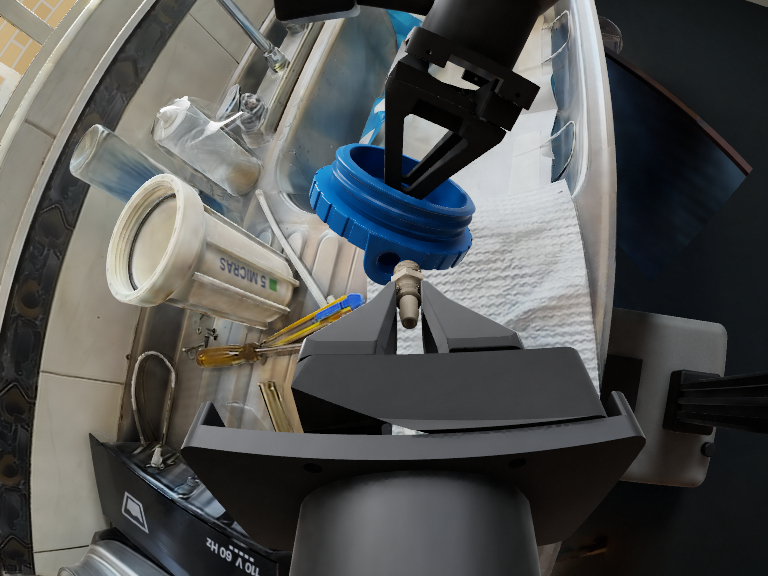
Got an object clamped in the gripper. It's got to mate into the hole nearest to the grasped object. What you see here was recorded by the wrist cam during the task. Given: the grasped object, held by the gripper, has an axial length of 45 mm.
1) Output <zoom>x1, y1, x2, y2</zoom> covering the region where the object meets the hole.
<zoom>290, 200, 460, 370</zoom>
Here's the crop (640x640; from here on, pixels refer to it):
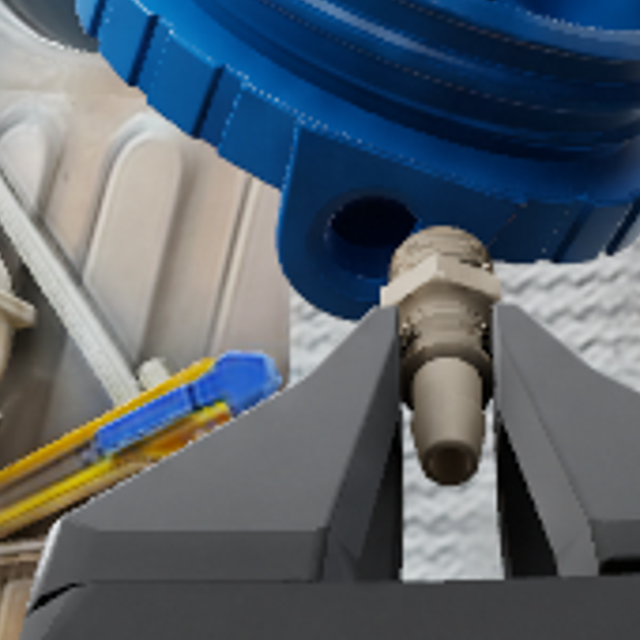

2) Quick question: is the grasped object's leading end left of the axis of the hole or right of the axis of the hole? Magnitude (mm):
right, 9 mm

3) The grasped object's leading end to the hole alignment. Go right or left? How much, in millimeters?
left, 9 mm

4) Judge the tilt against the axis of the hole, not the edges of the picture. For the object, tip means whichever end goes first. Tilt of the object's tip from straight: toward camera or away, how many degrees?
Away, 7.5°

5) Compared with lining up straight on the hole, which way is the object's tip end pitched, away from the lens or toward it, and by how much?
Away from the lens, 7.5°

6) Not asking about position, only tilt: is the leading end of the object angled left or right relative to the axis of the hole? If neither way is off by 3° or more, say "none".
none

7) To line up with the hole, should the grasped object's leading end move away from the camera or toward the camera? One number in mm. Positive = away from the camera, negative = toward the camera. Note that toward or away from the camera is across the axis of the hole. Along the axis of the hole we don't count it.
+7

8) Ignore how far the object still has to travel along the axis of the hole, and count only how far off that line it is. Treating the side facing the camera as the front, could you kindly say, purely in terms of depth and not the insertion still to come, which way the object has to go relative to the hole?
Toward the back
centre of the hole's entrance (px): (374, 245)
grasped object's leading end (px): (441, 272)
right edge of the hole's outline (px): (435, 242)
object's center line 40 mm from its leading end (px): (449, 440)
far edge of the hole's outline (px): (378, 296)
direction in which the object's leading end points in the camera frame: [0.03, -0.47, 0.88]
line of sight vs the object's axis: 26.0°
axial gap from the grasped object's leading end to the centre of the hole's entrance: 18 mm
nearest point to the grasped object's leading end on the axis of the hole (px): (376, 318)
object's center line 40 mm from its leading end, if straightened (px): (460, 479)
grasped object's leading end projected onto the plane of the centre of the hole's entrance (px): (435, 201)
